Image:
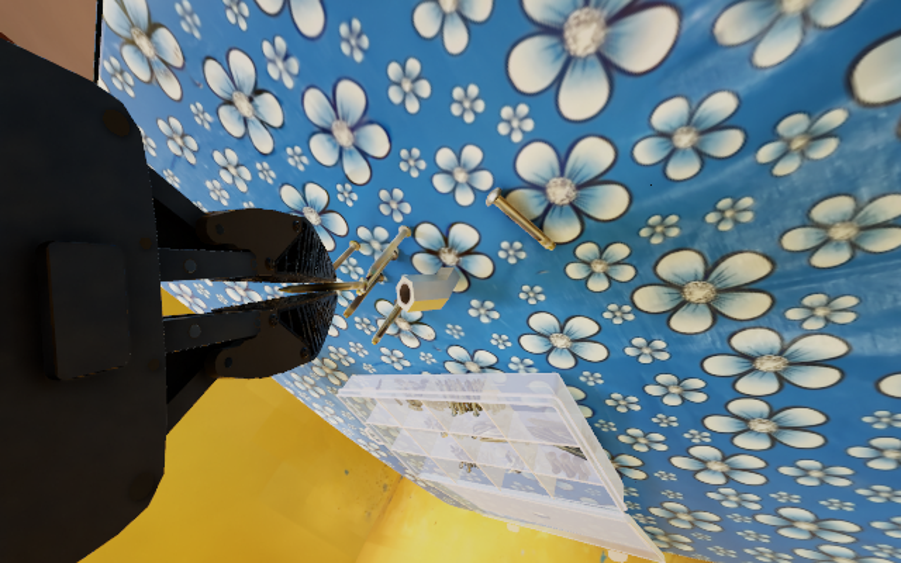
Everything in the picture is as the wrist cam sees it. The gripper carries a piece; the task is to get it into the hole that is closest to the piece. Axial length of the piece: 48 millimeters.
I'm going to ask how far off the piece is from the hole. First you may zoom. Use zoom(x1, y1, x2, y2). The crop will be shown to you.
zoom(300, 210, 450, 360)
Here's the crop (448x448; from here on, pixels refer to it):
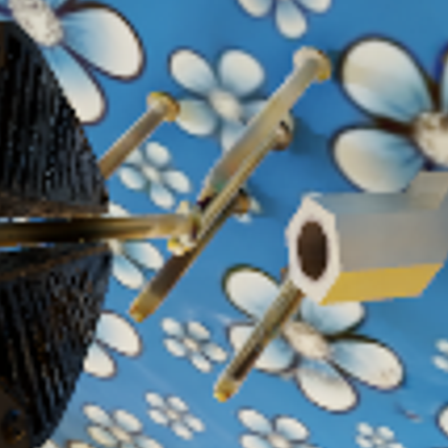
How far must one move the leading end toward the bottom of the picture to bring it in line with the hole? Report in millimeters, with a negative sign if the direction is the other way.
7.1
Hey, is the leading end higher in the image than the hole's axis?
Yes
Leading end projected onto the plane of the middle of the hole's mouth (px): (314, 217)
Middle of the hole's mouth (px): (312, 250)
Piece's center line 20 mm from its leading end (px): (96, 229)
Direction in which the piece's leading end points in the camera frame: [0.83, -0.05, 0.56]
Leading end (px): (198, 222)
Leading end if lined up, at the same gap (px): (196, 258)
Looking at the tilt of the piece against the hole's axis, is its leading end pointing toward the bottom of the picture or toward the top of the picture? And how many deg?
1° up
